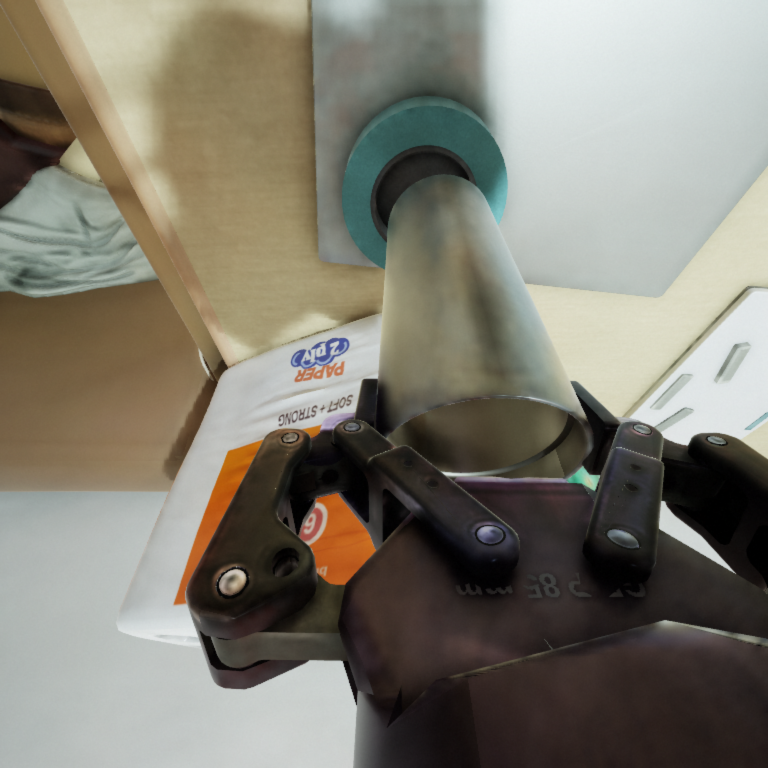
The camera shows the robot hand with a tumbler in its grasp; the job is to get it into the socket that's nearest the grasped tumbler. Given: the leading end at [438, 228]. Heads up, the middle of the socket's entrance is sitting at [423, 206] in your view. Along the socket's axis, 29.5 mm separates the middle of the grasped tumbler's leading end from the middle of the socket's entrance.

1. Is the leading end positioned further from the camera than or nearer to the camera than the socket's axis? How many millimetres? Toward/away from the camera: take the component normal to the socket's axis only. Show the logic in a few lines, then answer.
Leading end at [438, 228], socket at [423, 206]
Gap along the axis ≈ 29.5 mm
Pushed straight in, it lands at [435, 210]
Its miss has a component of 6.7 px further from the camera
Scale that way ≈ 1.3 px/mm
Offset = 6.7 / 1.3 = 5.2 mm
So: Further, 5.2 mm

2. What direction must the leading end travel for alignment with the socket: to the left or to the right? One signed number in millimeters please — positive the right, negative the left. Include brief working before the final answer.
Leading end at [438, 228], socket at [423, 206]
Gap along the axis ≈ 29.5 mm
Pushed straight in, it lands at [435, 210]
Its miss has a component of 11.3 px to the right
Scale that way ≈ 1.33 px/mm
Offset = 11.3 / 1.33 = 8.5 mm
So: -8.5
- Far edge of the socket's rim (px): [430, 250]
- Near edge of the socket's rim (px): [415, 152]
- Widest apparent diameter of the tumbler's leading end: 105 px
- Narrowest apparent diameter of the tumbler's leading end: 95 px
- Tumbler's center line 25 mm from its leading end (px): [441, 245]
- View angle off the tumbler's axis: 26°
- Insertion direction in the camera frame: [0.02, -0.75, 0.66]
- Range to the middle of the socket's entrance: 31.4 cm
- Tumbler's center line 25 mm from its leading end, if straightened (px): [441, 245]
